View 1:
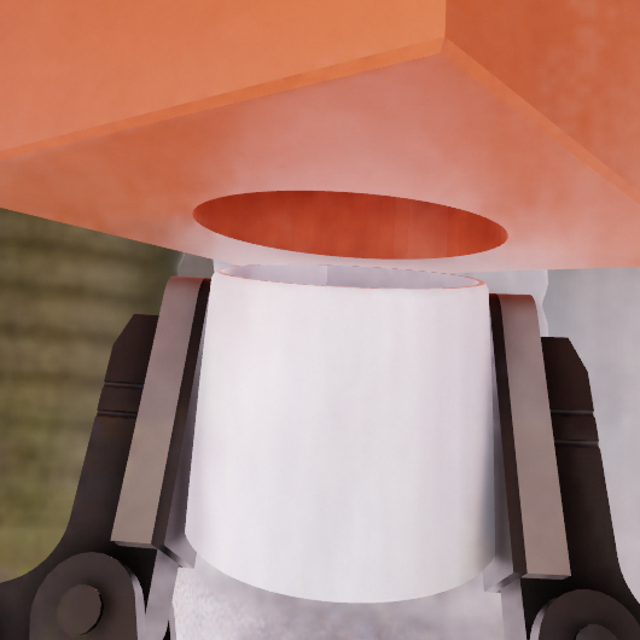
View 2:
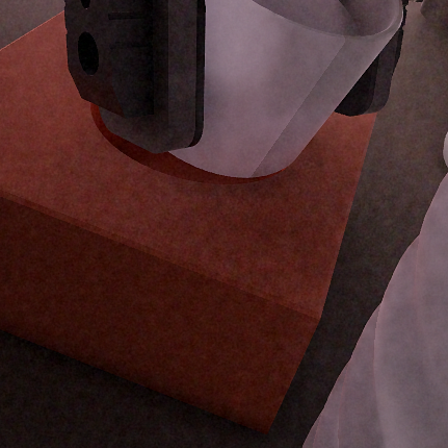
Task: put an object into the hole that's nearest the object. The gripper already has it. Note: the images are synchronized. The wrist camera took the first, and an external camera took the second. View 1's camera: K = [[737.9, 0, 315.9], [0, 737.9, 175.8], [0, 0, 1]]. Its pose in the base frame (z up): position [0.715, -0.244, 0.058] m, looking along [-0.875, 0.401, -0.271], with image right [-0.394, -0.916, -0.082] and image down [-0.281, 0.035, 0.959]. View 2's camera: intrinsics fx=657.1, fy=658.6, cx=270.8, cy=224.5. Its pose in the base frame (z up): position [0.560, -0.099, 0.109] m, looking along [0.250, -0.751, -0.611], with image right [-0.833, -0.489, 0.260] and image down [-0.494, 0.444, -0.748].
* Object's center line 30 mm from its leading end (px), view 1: (340, 484)
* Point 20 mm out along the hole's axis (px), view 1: (337, 375)
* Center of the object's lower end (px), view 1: (348, 274)
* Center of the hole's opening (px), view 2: (198, 119)
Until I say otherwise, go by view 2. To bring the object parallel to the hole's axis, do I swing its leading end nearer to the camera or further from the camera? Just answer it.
Nearer
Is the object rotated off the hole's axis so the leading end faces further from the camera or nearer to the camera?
Further
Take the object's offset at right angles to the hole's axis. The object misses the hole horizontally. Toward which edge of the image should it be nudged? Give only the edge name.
left
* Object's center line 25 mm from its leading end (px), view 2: (265, 3)
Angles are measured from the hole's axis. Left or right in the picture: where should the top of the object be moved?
Left
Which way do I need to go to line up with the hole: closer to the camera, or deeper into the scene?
Deeper into the scene.
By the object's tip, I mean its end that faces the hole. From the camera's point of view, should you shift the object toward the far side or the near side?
The far side
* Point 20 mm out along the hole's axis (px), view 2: (218, 31)
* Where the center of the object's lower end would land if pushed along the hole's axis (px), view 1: (351, 236)
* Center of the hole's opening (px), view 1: (348, 231)
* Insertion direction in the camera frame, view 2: [-0.26, 0.75, 0.61]
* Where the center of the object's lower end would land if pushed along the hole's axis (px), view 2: (210, 128)
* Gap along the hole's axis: 5.6 mm
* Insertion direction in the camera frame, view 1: [0.08, -0.96, 0.27]
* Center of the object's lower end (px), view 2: (215, 105)
